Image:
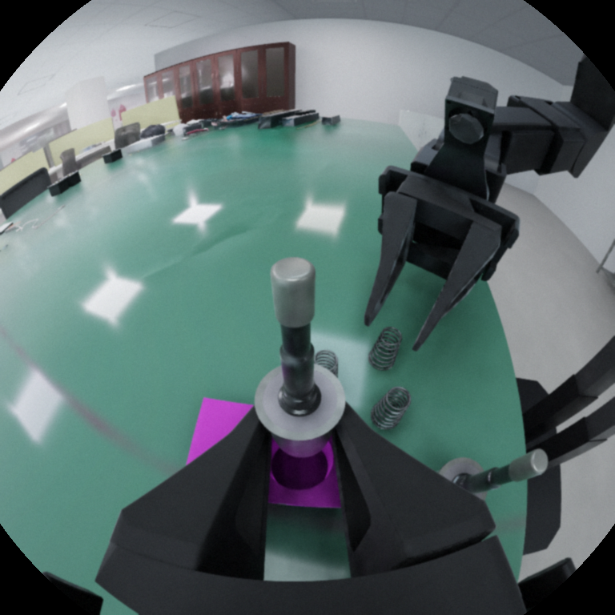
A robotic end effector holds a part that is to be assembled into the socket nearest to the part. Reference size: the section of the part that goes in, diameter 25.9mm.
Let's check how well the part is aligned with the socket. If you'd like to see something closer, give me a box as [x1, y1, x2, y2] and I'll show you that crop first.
[130, 230, 450, 550]
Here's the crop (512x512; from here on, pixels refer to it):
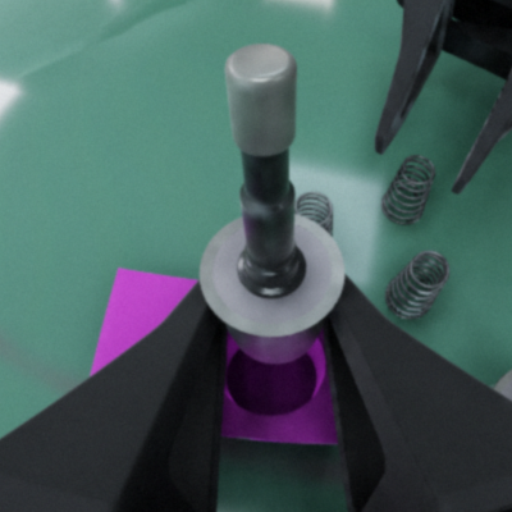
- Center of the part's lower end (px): [275, 323]
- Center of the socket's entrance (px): [270, 363]
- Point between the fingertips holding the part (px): [273, 281]
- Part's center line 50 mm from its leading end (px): [268, 221]
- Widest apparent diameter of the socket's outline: 110 px
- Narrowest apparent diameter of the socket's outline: 102 px
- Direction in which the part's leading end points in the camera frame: [0.01, 0.75, 0.67]
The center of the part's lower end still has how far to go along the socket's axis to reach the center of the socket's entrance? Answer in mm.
Can't tell exactly from nearly end-on: roughly 0 to 9 mm. A look from the side would settle it.
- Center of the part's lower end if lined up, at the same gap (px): [270, 361]
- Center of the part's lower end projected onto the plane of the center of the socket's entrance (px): [275, 324]
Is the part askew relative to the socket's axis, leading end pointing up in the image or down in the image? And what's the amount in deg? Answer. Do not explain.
Down, 5°
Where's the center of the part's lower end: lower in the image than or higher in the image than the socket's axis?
Higher
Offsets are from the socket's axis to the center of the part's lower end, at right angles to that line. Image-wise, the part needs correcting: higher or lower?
Lower
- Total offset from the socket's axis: 11.3 mm
